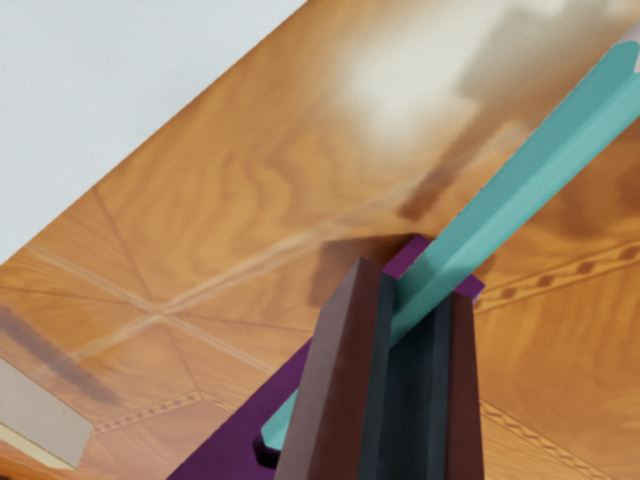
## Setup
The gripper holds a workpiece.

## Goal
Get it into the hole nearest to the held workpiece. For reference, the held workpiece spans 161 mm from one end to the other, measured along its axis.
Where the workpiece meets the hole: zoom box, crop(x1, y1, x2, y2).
crop(220, 380, 320, 480)
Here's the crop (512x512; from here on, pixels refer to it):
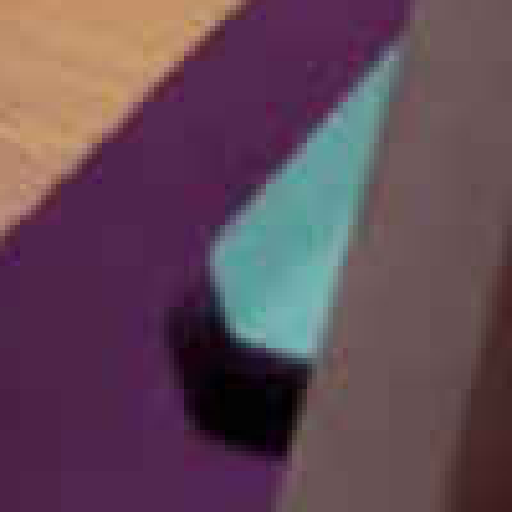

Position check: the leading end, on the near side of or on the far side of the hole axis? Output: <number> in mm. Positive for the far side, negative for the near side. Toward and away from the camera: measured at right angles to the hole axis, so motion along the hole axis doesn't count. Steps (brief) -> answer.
Leading end at (286, 279), hole at (279, 349)
Gap along the axis ≈ 20.2 mm
Pushed straight in, it lands at (256, 392)
Its miss has a component of 47.4 px to the near side
Scale that way ≈ 17.63 px/mm
Offset = 47.4 / 17.63 = 2.7 mm
Answer: -2.7

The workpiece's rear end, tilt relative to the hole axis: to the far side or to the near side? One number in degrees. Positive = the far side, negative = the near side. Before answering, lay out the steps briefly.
Leading end at (286, 279)
10 mm back along its center line: (348, 216)
If it were straight, that would be at (303, 215)
The difference has a component of 13.7 px to the far side
At about 19.62 px/mm, that's 13.7 / 19.62 = 0.7 mm
Its rear end leans asin(0.7 / 10) = 4° that way, so its leading end points to the near side
Answer: 4

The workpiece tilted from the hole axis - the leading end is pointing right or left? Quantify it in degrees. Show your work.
Leading end at (286, 279)
10 mm back along its center line: (348, 216)
If it were straight, that would be at (303, 215)
The difference has a component of 44.4 px right
At about 20.12 px/mm, that's 44.4 / 20.12 = 2.2 mm
Its rear end leans asin(2.2 / 10) = 13° that way, so its leading end points left
Answer: Left, 13 deg
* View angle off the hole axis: 17 deg
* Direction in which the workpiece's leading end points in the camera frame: [-0.36, 0.53, 0.77]
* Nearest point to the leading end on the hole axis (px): (310, 233)
